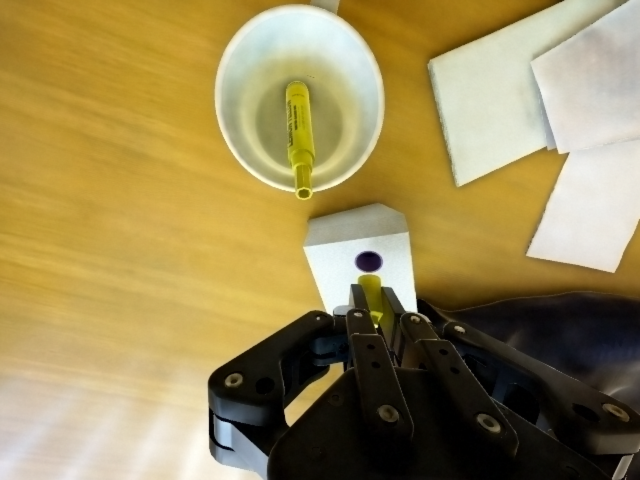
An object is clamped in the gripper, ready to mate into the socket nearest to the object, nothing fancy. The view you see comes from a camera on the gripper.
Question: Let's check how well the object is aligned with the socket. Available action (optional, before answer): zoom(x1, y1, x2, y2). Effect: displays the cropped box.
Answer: zoom(320, 220, 420, 320)
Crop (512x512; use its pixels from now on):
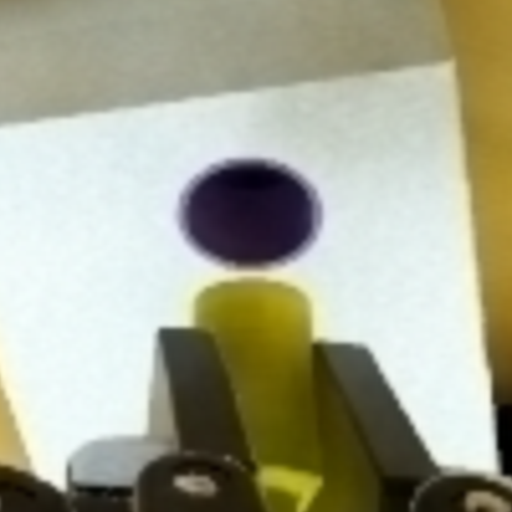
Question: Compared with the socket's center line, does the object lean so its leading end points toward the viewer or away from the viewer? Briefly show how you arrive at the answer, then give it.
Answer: Leading end at (250, 305)
20 mm back along its center line: (255, 449)
If it were straight, that would be at (251, 416)
The difference has a component of 40.6 px away from the viewer
At about 5.73 px/mm, that's 40.6 / 5.73 = 7.1 mm
Its tail end leans asin(7.1 / 20) = 21° that way, so its leading end points toward the viewer
Answer: Toward
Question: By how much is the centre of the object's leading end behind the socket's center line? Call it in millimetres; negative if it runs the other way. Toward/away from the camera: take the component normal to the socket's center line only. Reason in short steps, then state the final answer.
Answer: Leading end at (250, 305), socket at (249, 216)
Gap along the axis ≈ 21.8 mm
Pushed straight in, it lands at (250, 206)
Its miss has a component of 9.3 px toward the viewer
Scale that way ≈ 5.37 px/mm
Offset = 9.3 / 5.37 = 1.7 mm
Answer: -1.7
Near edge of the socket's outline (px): (248, 164)
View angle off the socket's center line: 38°
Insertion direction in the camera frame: [0.15, -0.54, 0.83]
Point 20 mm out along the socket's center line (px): (249, 306)
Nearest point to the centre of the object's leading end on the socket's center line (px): (249, 315)
